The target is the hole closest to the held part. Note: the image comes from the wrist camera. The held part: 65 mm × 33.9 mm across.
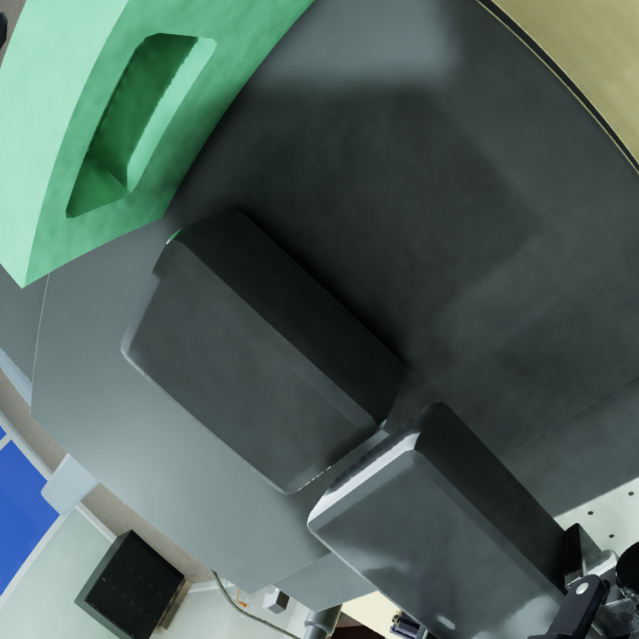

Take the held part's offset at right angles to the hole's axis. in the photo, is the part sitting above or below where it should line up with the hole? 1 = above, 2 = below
2
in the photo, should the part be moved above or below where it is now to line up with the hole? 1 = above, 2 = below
1
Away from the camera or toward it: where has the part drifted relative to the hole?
Away from it
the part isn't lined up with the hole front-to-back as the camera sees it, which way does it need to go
forward, toward the camera
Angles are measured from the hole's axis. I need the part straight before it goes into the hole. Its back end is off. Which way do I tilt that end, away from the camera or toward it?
Away from the camera.
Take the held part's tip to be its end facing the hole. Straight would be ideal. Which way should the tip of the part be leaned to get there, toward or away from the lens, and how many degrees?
Toward the lens, 8.3°
